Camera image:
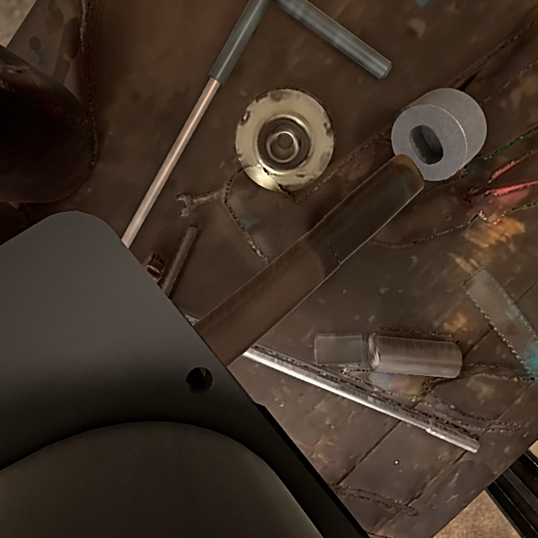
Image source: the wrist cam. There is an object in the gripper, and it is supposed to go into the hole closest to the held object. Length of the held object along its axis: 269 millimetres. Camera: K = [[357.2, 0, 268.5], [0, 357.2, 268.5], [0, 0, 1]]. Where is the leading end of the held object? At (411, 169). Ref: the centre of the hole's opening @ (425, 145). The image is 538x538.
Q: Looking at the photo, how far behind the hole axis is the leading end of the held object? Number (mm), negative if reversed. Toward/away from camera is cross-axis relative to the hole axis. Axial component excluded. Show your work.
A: Leading end at (411, 169), hole at (425, 145)
Gap along the axis ≈ 22.8 mm
Pushed straight in, it lands at (437, 147)
Its miss has a component of 7.1 px toward the viewer
Scale that way ≈ 1.64 px/mm
Offset = 7.1 / 1.64 = 4.3 mm
Answer: -4.3
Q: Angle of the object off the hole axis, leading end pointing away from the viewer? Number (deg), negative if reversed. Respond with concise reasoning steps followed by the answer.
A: Leading end at (411, 169)
50 mm back along its center line: (344, 228)
If it were straight, that would be at (347, 225)
The difference has a component of 4.8 px away from the viewer
At about 1.21 px/mm, that's 4.8 / 1.21 = 4.0 mm
Its rear end leans asin(4.0 / 50) = 5° that way, so its leading end points toward the viewer
Answer: -5
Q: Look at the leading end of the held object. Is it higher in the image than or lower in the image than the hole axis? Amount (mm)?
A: 4.9 mm lower
